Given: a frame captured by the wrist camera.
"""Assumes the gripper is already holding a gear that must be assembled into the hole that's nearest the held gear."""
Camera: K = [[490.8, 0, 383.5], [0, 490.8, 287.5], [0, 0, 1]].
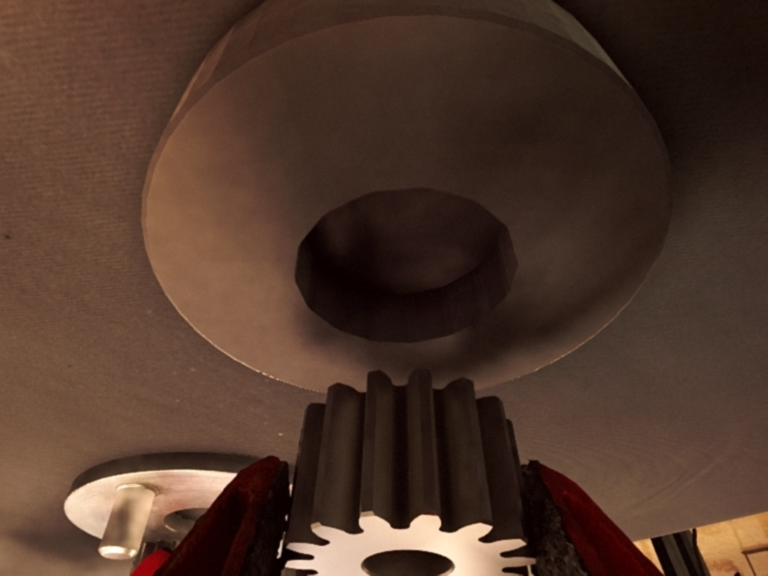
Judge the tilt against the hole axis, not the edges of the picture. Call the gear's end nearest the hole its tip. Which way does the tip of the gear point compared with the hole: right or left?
Right
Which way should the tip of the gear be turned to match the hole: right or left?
Left
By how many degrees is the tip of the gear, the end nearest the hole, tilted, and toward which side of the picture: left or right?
2° to the right
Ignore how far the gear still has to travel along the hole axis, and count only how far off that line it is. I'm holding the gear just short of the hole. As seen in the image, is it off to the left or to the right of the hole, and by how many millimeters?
To the left, 1.8 mm
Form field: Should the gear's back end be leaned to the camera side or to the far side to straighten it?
The back end should be leaned 5° to the far side.
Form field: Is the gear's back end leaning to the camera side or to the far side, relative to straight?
The back end leans 5° to the camera side.
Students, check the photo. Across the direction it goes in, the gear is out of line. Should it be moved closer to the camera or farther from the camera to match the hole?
Closer
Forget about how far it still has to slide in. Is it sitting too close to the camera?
No
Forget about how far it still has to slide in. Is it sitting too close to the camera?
No
